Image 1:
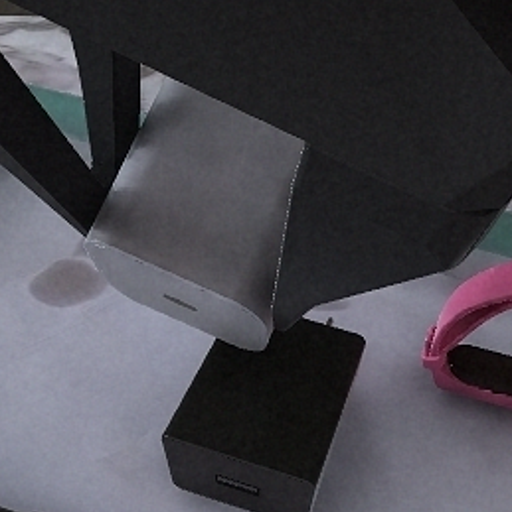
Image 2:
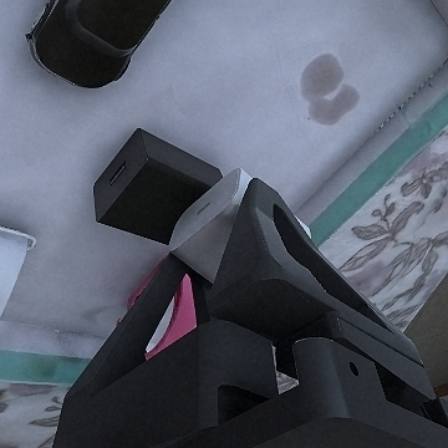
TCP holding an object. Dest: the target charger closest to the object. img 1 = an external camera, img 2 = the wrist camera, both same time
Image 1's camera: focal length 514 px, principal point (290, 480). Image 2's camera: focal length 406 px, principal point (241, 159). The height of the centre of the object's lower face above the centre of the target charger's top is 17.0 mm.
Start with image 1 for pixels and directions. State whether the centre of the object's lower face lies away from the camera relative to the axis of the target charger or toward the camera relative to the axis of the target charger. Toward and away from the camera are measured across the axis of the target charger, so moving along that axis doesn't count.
Away
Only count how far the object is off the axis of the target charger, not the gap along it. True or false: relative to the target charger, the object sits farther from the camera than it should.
True
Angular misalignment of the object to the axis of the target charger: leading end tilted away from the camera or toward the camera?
Away
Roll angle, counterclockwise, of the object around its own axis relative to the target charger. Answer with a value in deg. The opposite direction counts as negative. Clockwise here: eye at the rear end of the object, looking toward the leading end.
-2
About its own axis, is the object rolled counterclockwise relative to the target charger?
No
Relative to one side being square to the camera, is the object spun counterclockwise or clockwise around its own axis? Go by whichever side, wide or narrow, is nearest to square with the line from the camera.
Clockwise
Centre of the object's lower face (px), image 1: (219, 253)
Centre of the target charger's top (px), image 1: (271, 380)
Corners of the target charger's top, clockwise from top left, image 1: (238, 297), (366, 335), (311, 483), (160, 433)
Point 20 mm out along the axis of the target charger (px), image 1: (274, 324)
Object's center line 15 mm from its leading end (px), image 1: (216, 220)
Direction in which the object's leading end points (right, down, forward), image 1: [-0.09, 0.07, 0.99]
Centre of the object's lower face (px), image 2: (242, 217)
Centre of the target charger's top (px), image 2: (168, 211)
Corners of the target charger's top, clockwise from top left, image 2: (147, 160), (233, 201), (185, 253), (96, 223)
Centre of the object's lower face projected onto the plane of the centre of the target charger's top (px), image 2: (231, 194)
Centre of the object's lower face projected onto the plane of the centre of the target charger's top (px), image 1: (222, 304)
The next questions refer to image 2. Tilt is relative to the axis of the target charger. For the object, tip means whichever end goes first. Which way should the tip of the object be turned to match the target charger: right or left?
Left
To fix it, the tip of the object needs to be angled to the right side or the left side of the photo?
It needs to be angled to the left side.
